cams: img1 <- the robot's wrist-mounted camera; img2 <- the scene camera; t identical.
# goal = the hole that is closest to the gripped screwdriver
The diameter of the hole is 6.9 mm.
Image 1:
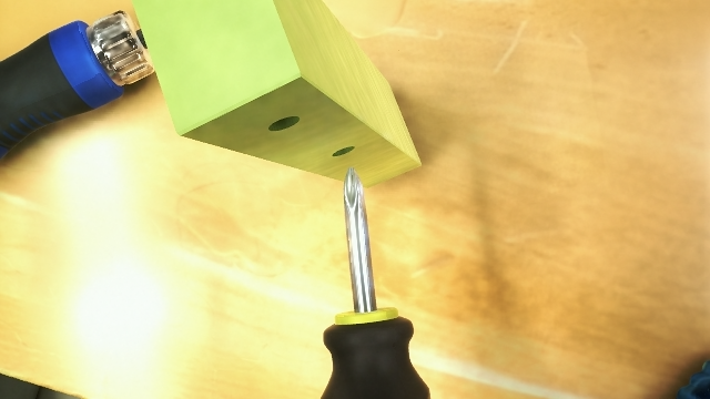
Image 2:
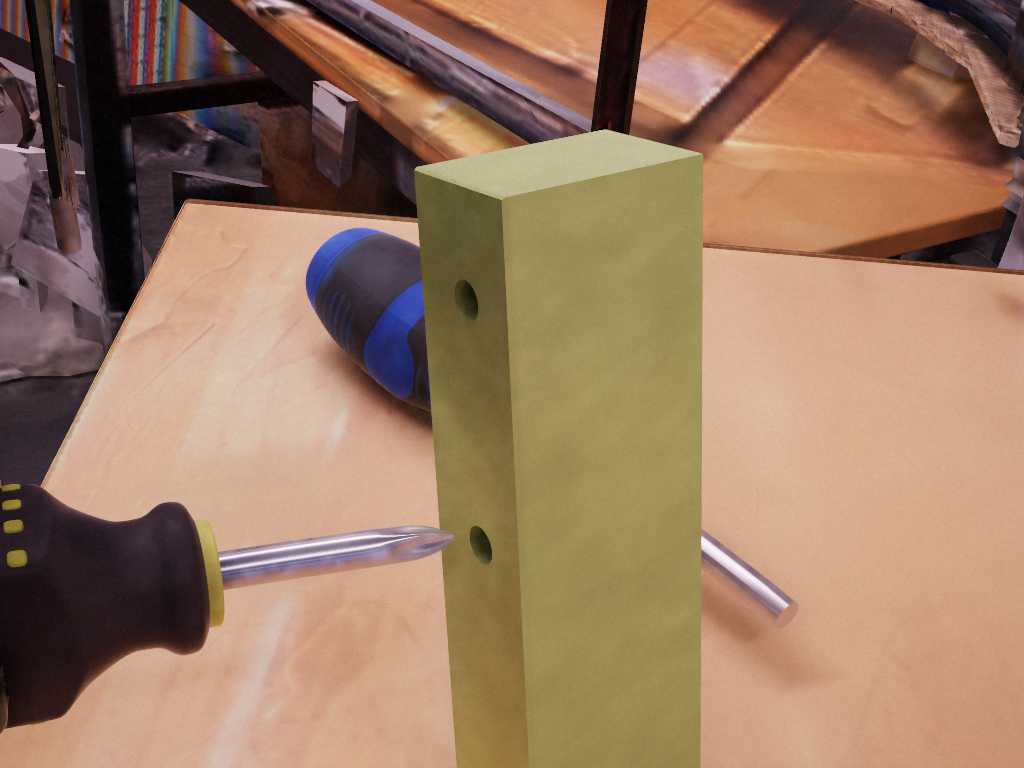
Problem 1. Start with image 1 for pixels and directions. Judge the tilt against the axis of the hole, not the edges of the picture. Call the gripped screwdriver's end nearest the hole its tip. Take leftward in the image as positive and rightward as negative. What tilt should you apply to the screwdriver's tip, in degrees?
15°
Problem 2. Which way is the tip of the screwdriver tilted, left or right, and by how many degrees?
Right, 15 degrees
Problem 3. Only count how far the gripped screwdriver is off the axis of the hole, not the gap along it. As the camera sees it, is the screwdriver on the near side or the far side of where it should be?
the near side
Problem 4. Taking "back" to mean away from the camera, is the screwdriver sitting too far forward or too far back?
too far forward
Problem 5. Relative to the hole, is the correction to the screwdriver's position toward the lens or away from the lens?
Away from the lens
